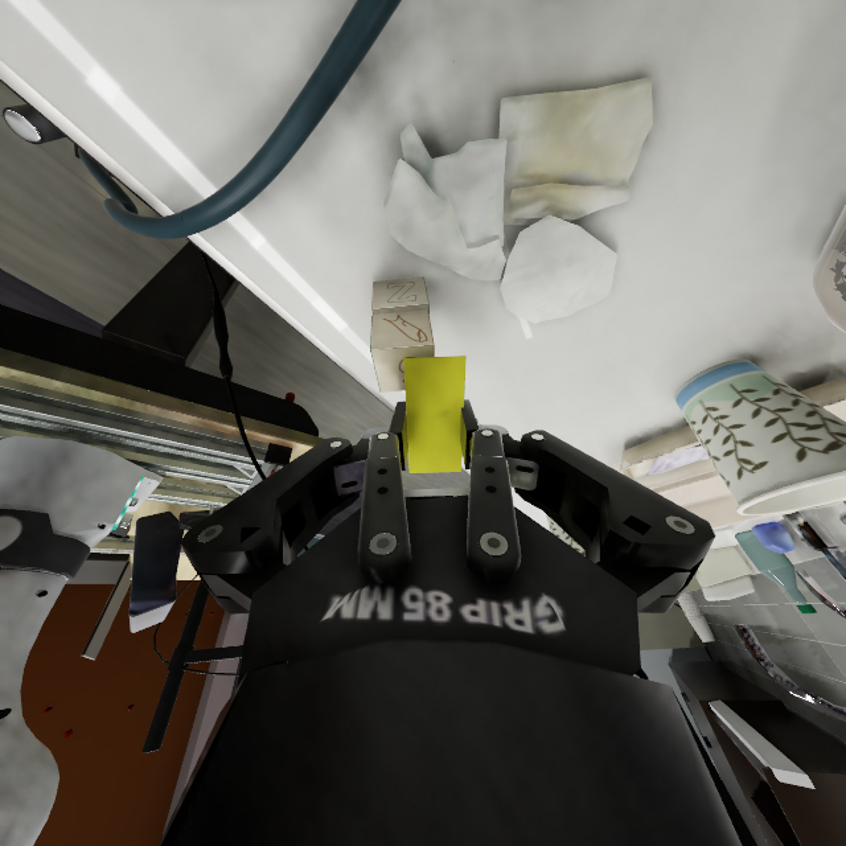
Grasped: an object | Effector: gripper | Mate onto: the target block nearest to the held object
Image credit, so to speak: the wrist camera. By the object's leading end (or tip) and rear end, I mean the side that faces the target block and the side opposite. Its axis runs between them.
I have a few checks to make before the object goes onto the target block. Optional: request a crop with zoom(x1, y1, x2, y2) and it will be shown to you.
zoom(340, 300, 540, 500)
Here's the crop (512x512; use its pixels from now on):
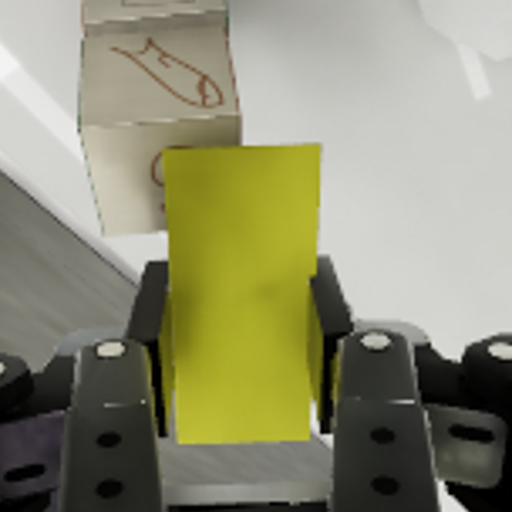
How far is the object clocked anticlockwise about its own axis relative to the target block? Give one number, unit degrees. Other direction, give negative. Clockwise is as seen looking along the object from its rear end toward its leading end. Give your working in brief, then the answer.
Across its leading end, its midline runs from (172, 266) to (309, 262)
Matched to the target block, that would run from (172, 267) to (309, 261)
So it's rolled about 1° clockwise
So: -1
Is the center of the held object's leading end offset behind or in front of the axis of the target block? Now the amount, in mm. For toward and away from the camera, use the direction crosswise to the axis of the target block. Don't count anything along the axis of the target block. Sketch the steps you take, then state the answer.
Leading end at (241, 264), target block at (166, 181)
Gap along the axis ≈ 6.9 mm
Pushed straight on, it lands at (237, 241)
Its miss has a component of 67.1 px away from the viewer
Scale that way ≈ 3.36 px/mm
Offset = 67.1 / 3.36 = 20.0 mm
So: behind, 20.0 mm
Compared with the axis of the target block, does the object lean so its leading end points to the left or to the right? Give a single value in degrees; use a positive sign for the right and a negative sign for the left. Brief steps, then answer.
Leading end at (241, 264)
20 mm back along its center line: (245, 334)
If it were straight, that would be at (252, 340)
The difference has a component of 6.5 px to the left
At about 5.0 px/mm, that's 6.5 / 5.0 = 1.3 mm
Its rear end leans asin(1.3 / 20) = 4° that way, so its leading end points to the right
So: 4
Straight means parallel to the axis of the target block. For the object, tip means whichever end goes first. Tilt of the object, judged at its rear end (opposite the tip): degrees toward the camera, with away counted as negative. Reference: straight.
6°
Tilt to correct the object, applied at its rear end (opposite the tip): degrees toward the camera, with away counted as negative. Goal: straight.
-6°
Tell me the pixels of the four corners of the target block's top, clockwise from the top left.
(75, 128), (243, 113), (243, 226), (102, 239)
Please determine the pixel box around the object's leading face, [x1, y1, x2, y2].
[161, 142, 321, 356]
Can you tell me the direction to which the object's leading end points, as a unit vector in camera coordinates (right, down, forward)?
[-0.01, -0.74, 0.68]
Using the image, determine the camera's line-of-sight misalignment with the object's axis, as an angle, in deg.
43 deg
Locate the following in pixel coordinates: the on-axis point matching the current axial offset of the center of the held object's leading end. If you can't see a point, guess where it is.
(168, 206)
